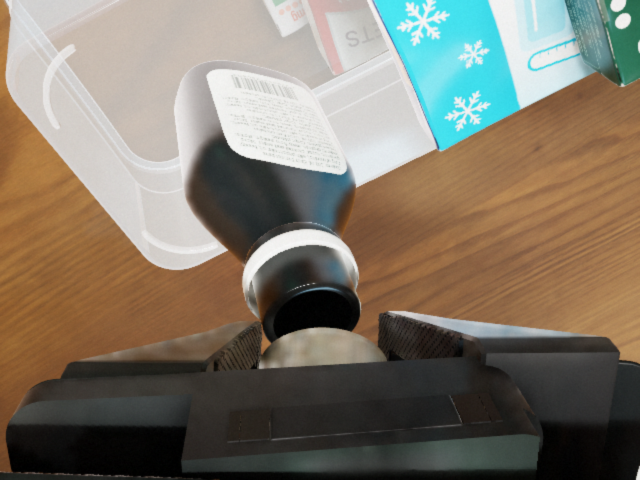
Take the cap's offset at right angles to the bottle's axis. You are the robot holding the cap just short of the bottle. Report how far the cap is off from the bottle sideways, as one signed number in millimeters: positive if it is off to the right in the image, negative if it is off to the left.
-1.0 mm
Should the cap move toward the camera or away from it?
toward
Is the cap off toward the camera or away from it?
away
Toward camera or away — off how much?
4.6 mm away from the camera.
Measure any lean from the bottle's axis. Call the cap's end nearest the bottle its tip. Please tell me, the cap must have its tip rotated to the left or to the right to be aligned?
To the left.
